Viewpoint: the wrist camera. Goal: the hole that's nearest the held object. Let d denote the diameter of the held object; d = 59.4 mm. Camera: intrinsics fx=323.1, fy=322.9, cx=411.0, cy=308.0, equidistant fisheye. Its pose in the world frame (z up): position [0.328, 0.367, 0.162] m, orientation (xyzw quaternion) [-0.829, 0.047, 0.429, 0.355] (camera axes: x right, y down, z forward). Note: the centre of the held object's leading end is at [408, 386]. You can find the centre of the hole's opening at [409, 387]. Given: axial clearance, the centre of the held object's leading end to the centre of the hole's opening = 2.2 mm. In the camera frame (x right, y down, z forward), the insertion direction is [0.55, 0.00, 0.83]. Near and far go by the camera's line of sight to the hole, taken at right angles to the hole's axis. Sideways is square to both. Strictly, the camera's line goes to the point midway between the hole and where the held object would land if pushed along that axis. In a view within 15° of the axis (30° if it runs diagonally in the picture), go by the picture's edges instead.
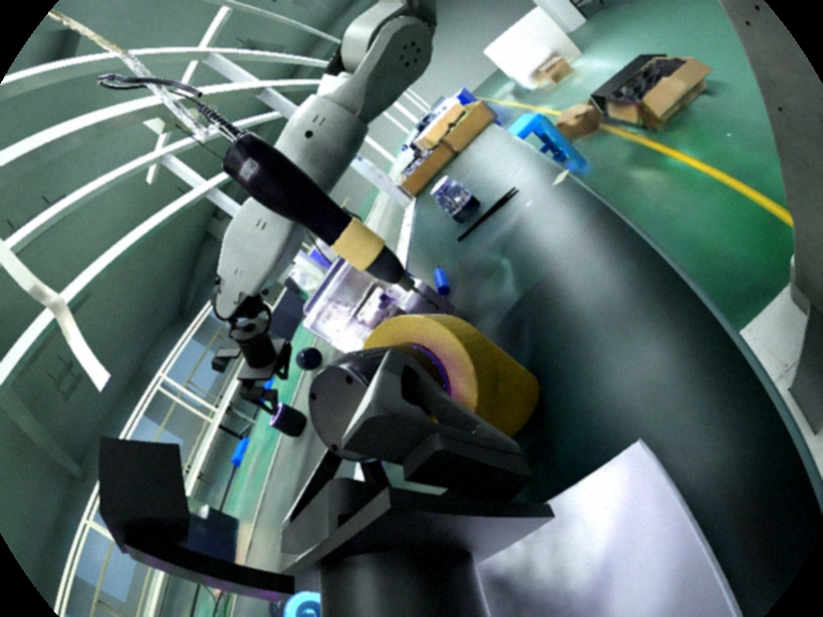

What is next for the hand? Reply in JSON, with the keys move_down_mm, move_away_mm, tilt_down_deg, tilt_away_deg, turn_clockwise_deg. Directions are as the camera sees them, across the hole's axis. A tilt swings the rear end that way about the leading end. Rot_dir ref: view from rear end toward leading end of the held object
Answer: {"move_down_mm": 0.6, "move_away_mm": 1.2, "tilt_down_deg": -3, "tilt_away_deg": 2, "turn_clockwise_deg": 0}
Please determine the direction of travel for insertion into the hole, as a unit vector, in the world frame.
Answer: [-0.22, 0.65, -0.73]
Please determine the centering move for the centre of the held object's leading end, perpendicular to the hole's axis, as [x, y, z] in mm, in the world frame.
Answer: [-1.2, -0.6, -0.2]
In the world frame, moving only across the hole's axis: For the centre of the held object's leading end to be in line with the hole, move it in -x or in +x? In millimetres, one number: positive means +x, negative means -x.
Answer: -1.2
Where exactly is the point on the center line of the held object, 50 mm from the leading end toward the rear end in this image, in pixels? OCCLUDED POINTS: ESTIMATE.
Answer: [359, 408]
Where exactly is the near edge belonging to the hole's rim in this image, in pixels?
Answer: [447, 373]
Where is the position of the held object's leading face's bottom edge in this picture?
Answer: [425, 427]
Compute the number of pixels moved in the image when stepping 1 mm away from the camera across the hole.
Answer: 1.2
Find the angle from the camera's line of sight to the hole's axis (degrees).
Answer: 36°
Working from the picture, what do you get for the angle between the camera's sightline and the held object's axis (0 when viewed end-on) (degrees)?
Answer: 34°
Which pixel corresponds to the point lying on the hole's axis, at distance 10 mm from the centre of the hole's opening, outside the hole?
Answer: [400, 390]
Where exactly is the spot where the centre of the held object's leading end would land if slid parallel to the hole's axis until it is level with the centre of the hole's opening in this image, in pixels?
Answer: [410, 386]
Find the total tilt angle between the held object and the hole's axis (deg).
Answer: 3°
